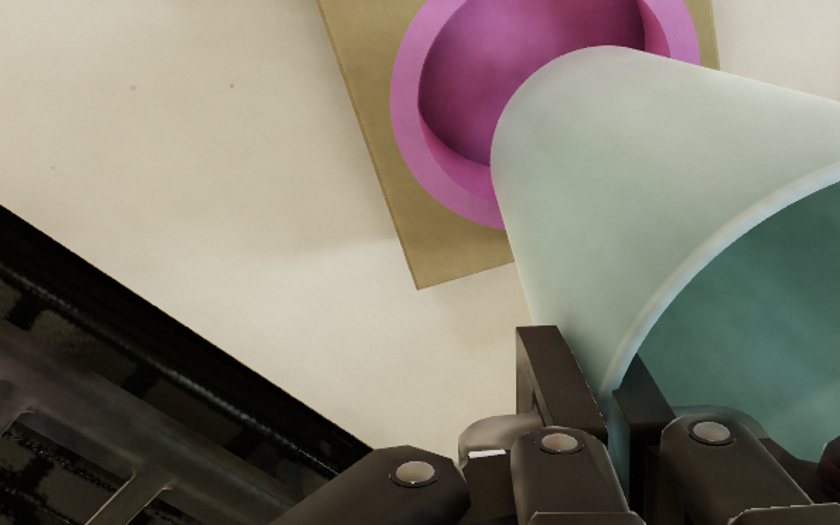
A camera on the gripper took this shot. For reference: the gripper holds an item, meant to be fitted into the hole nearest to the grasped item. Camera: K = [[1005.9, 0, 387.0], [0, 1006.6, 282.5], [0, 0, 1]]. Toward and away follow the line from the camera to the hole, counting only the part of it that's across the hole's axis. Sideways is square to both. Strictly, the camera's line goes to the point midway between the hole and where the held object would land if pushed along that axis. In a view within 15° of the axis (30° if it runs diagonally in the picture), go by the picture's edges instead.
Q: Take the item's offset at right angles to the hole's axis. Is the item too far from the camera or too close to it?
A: Too far from the camera, by 17 mm.
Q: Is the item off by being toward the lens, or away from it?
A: Away from the lens, 17 mm.
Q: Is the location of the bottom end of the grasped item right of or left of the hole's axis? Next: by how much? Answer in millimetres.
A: right, 3 mm
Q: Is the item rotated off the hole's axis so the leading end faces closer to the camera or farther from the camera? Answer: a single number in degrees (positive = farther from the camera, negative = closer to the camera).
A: 2.7
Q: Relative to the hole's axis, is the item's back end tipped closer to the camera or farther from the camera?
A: closer
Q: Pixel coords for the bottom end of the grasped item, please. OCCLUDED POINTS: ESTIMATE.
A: [590, 149]
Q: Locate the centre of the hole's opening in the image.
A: [545, 95]
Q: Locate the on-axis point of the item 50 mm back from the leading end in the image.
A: [665, 222]
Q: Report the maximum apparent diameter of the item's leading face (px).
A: 214 px
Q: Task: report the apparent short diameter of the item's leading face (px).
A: 184 px
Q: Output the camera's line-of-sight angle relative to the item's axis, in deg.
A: 27.4°
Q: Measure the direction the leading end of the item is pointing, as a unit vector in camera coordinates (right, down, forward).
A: [-0.15, -0.44, 0.88]
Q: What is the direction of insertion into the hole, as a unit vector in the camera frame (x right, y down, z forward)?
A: [-0.07, -0.54, 0.84]
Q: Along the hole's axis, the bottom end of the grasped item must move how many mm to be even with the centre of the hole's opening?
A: 6 mm
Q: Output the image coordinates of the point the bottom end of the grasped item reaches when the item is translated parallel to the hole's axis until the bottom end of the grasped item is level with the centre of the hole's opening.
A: [584, 138]
